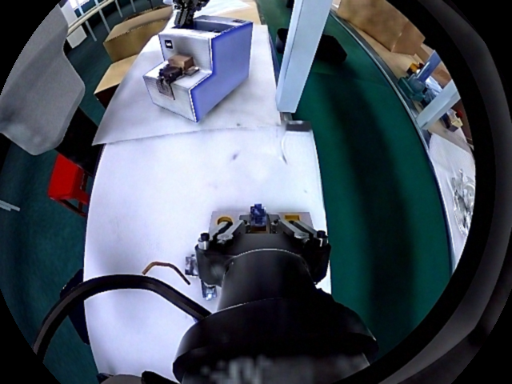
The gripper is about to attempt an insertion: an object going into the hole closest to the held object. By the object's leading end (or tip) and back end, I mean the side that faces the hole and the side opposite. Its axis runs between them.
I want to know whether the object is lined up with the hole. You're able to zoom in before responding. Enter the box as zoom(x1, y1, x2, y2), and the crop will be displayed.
zoom(210, 170, 310, 270)
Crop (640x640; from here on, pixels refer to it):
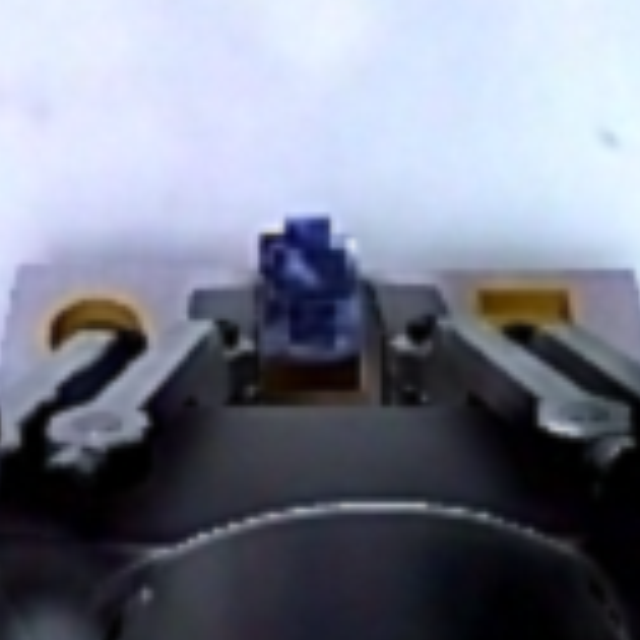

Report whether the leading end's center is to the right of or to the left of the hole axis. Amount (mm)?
2 mm left

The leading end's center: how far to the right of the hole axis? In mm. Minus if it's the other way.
-2

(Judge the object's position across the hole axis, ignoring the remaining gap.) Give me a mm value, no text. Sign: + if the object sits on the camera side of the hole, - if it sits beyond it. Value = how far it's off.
5

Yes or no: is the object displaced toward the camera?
Yes

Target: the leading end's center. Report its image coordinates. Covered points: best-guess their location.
(307, 313)

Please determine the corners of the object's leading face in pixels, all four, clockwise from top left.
(259, 264), (352, 264), (359, 364), (259, 364)

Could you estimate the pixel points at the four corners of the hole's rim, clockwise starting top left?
(267, 289), (359, 290), (365, 389), (266, 389)

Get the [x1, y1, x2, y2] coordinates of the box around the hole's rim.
[266, 289, 365, 389]

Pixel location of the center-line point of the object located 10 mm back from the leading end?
(309, 279)

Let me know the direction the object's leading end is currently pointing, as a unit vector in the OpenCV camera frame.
[-0.03, 0.75, 0.66]

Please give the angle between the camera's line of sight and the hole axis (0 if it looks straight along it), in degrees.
39.5

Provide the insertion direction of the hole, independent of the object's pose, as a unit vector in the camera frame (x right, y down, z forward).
[-0.03, 0.75, 0.66]

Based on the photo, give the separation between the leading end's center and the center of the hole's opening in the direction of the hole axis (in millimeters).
14

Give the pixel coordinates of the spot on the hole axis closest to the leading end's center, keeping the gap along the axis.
(317, 295)

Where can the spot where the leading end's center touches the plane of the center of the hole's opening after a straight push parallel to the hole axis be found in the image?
(305, 355)
